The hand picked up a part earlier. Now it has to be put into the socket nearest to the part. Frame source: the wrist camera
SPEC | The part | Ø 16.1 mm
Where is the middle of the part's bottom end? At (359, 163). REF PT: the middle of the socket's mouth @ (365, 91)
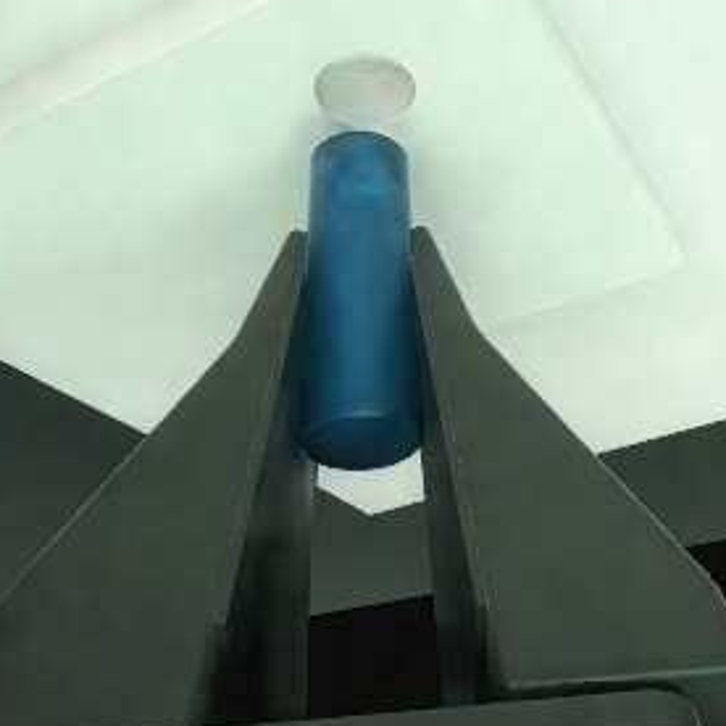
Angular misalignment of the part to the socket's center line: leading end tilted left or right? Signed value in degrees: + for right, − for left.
-1

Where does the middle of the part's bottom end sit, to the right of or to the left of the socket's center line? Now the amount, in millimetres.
left, 0.8 mm

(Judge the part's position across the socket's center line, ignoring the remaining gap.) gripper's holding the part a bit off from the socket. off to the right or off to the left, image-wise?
to the left

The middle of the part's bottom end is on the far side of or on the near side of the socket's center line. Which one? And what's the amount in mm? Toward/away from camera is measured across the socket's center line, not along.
far side, 1.3 mm

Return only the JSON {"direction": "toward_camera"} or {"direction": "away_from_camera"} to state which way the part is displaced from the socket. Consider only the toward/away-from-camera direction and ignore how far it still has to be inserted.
{"direction": "away_from_camera"}
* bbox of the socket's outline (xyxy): [314, 54, 415, 126]
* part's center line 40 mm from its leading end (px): (361, 379)
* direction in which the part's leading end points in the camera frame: [-0.08, -0.76, 0.64]
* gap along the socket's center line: 15.1 mm
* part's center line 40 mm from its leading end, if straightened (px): (357, 385)
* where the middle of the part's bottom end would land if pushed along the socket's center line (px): (360, 97)
